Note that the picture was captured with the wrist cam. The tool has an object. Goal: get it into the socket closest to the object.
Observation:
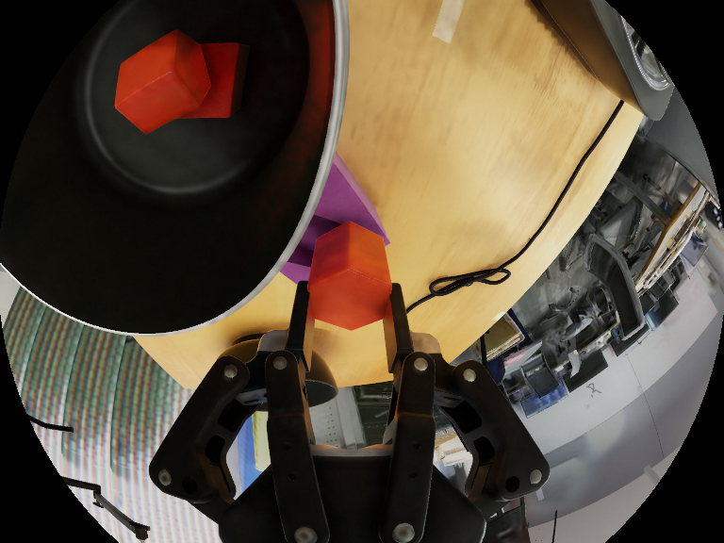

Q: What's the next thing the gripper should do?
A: Swing the object's rear end 9° right and 9° to the far side, pivoting on its leading end. Move the object 20.8 mm left and 5.4 mm to the near side. Then guide it straight in.
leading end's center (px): (350, 252)
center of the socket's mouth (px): (311, 243)
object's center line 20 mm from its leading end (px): (350, 275)
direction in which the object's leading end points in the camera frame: [-0.04, -0.64, 0.77]
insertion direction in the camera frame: [-0.20, -0.73, 0.65]
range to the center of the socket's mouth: 14.6 cm
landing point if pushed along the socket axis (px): (347, 243)
